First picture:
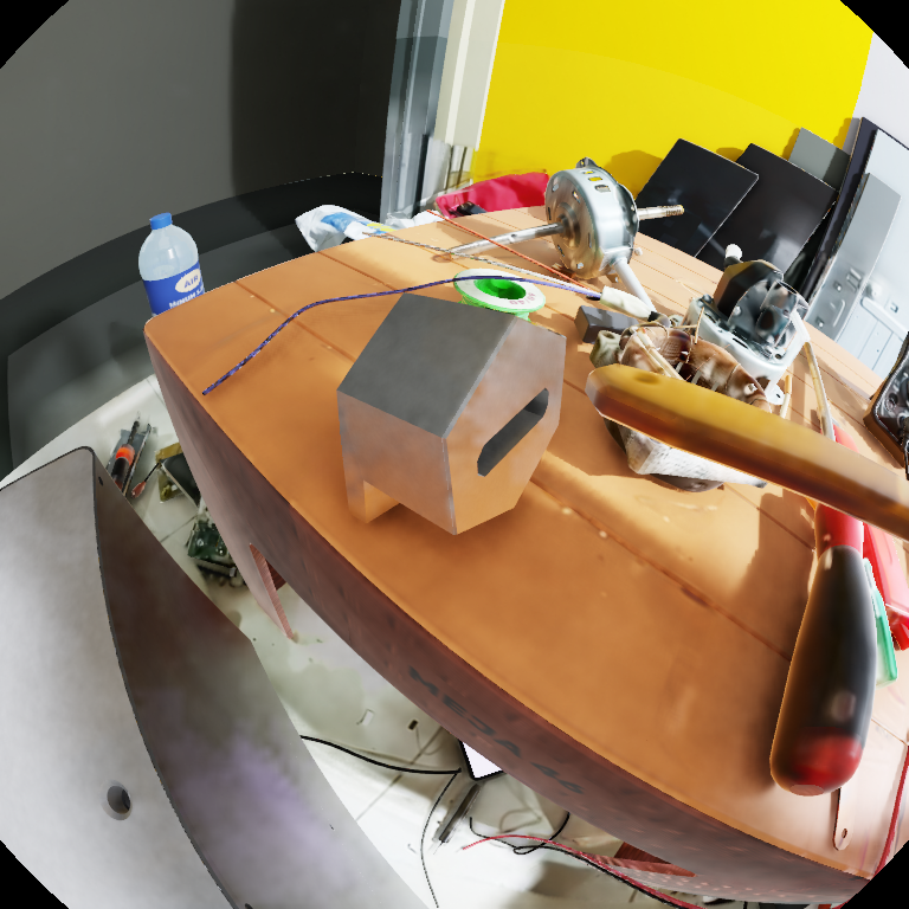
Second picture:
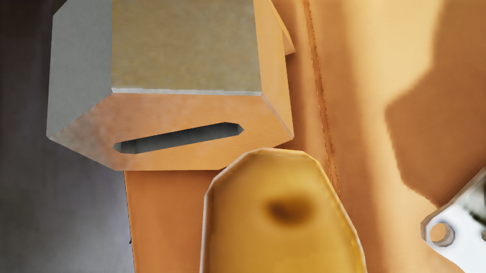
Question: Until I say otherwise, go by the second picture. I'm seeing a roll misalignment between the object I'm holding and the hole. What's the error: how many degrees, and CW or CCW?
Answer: 13° CW
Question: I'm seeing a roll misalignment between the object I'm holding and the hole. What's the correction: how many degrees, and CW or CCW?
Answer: 13° CCW
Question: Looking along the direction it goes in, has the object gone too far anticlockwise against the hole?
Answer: No
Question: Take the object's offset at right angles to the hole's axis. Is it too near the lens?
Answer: Yes
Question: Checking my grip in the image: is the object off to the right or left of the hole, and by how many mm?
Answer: Right, 16.9 mm
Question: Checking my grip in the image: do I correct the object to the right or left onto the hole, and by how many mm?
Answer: Left, 16.9 mm
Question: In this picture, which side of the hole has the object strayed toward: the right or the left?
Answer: It has strayed toward the right.
